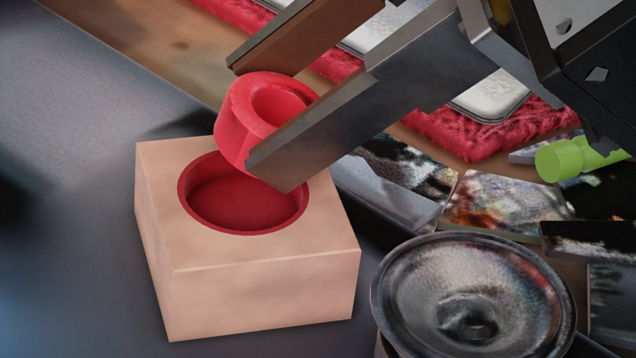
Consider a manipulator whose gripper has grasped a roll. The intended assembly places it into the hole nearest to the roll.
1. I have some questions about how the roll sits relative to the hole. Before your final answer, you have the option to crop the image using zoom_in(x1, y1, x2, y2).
zoom_in(140, 30, 410, 300)
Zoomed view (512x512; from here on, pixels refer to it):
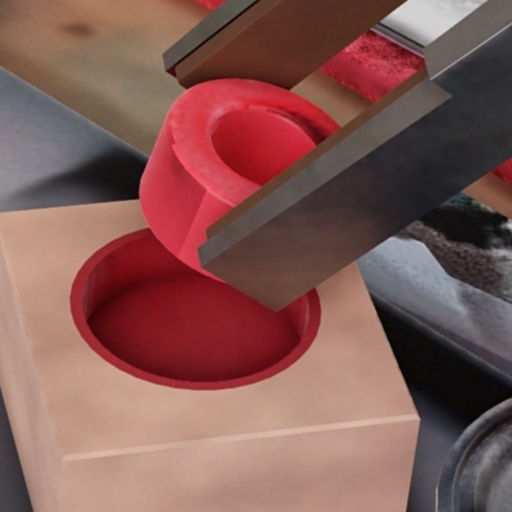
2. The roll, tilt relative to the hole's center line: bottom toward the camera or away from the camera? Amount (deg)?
1° away
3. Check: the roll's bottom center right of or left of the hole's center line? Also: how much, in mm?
4.7 mm right
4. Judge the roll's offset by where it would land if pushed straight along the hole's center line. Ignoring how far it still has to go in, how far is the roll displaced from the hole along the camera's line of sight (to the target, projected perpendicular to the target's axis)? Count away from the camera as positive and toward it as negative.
+11.6 mm
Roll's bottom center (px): (235, 219)
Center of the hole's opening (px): (196, 304)
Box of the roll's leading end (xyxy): [136, 149, 331, 293]
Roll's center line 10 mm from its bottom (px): (256, 172)
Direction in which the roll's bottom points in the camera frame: [-0.33, 0.69, 0.64]
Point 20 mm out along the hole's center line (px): (204, 201)
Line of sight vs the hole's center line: 49°
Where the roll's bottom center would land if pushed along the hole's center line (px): (231, 257)
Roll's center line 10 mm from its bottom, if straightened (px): (239, 168)
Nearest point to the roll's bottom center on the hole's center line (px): (199, 266)
